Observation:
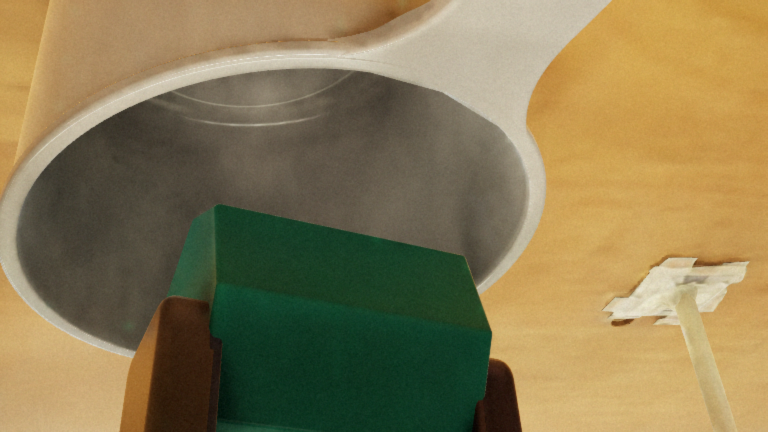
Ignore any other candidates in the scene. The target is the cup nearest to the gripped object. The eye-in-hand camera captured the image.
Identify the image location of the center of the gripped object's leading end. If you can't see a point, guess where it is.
(296, 278)
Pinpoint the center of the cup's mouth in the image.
(285, 248)
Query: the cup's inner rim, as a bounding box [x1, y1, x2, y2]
[17, 69, 529, 363]
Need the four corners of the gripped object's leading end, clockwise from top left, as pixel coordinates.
(195, 208), (425, 256), (382, 338), (163, 301)
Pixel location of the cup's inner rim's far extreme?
(300, 359)
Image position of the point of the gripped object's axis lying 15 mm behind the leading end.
(306, 345)
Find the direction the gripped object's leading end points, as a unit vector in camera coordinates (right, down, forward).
[-0.18, -0.60, 0.78]
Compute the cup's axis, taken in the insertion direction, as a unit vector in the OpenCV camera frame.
[-0.17, -0.81, 0.56]
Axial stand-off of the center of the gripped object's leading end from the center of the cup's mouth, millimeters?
6.0 mm
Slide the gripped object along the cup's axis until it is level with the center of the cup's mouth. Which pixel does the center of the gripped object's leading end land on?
(292, 247)
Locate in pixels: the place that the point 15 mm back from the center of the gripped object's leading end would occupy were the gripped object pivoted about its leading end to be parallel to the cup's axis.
(308, 363)
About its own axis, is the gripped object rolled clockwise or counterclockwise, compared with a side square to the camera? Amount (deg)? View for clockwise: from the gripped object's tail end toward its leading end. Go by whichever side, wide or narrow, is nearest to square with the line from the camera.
25° clockwise
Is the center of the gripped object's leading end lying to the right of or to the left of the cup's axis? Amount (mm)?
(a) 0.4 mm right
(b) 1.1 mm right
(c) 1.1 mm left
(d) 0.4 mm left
b
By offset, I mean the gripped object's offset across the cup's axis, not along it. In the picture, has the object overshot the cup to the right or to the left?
It has overshot to the right.
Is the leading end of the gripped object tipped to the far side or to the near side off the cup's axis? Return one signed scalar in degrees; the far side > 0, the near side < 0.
18
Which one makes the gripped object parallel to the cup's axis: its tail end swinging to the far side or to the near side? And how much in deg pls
18° to the far side
